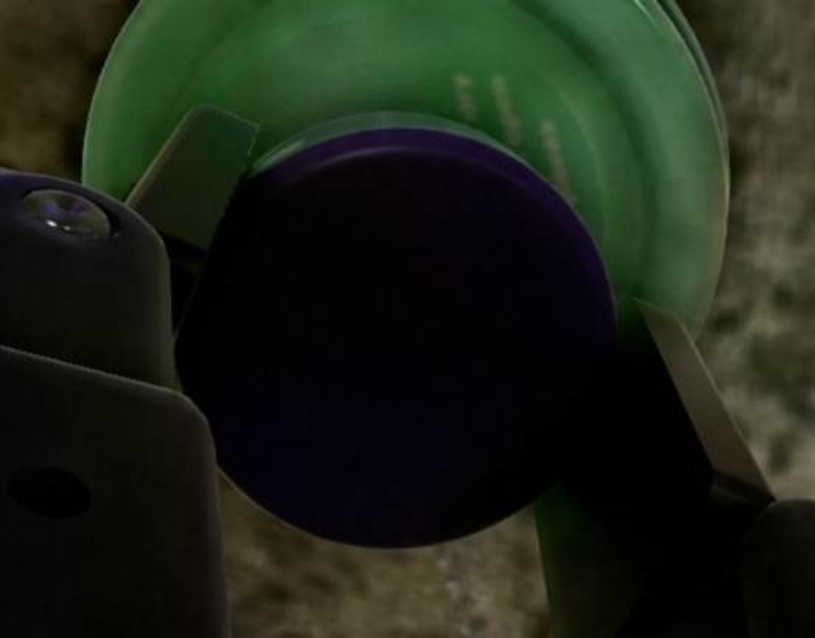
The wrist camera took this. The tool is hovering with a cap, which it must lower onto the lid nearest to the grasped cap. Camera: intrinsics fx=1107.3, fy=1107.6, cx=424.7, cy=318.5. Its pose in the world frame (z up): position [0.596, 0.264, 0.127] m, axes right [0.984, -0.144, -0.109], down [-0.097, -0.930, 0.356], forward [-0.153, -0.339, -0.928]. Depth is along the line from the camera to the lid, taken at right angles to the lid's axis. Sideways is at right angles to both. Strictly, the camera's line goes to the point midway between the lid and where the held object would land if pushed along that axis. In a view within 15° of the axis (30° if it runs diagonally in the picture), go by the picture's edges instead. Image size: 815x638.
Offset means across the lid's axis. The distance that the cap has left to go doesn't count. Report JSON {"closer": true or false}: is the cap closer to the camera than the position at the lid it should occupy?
{"closer": false}
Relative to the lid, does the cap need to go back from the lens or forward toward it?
Forward toward the lens, 6 mm.
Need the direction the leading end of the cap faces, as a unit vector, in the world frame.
[-0.21, -0.03, -0.98]
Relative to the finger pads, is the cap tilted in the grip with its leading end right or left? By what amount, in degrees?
2 degrees left
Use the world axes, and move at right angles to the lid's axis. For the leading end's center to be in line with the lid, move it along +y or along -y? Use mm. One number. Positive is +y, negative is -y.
+6
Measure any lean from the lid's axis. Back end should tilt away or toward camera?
away
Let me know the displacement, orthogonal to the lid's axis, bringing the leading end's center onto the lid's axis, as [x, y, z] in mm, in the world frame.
[0.3, 6.4, 0.0]
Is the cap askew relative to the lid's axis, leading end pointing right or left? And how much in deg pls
10 degrees left
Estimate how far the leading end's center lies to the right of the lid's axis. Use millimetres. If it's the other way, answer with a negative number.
+3
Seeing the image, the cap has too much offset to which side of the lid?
The right
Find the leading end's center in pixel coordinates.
[390, 309]
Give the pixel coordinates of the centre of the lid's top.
[393, 227]
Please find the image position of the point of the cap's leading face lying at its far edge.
[320, 478]
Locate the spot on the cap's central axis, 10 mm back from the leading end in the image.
[397, 340]
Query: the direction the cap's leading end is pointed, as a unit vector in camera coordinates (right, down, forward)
[-0.10, -0.30, 0.95]
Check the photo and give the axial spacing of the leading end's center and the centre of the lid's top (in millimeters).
8
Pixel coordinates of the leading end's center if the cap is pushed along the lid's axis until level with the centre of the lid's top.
[399, 284]
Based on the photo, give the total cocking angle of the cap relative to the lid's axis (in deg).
12
